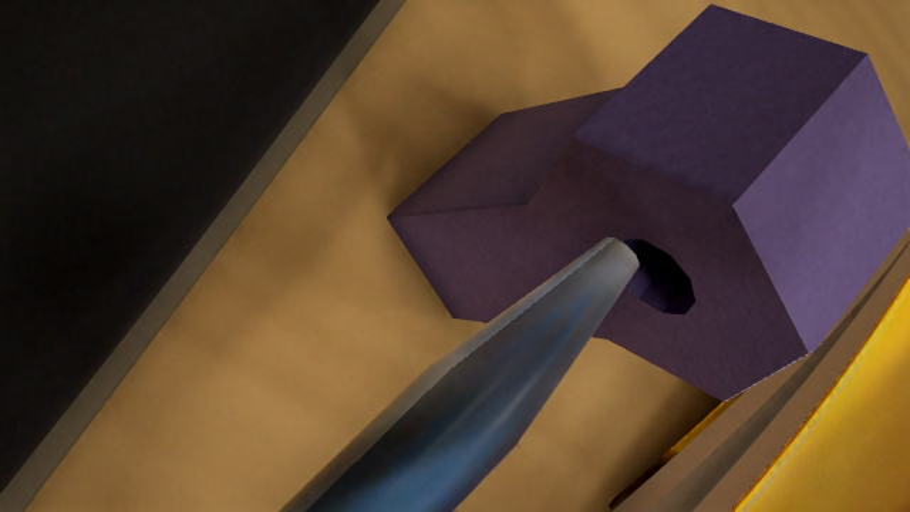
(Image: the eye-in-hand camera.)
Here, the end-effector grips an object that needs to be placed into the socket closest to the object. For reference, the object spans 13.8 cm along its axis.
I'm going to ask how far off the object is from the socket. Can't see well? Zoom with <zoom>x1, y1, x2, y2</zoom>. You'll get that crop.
<zoom>350, 0, 810, 460</zoom>
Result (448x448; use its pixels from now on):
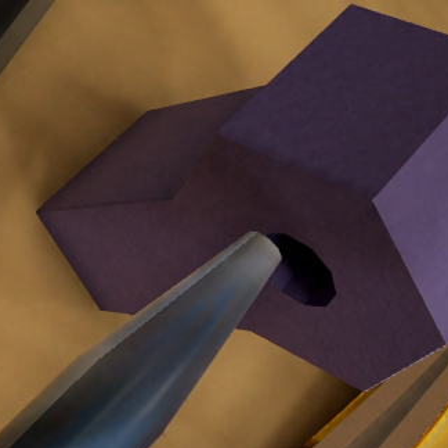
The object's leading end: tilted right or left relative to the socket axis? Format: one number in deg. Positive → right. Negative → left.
0
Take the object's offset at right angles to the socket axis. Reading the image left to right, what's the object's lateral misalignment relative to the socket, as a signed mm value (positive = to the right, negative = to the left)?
-4 mm
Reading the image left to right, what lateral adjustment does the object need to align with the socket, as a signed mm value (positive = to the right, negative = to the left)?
+4 mm
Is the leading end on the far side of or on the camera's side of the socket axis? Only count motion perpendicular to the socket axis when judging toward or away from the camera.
Camera's side
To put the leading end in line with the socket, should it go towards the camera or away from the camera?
Away
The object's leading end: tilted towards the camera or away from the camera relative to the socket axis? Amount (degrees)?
Towards, 8°
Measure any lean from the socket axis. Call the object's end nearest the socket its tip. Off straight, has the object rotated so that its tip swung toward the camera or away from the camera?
Toward the camera
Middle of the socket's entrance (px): (295, 270)
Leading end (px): (264, 246)
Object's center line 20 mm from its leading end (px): (117, 403)
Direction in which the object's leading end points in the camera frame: [0.67, -0.67, 0.32]
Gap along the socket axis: 4 mm
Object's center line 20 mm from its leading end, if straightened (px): (124, 397)
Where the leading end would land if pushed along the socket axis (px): (289, 219)
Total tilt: 8°
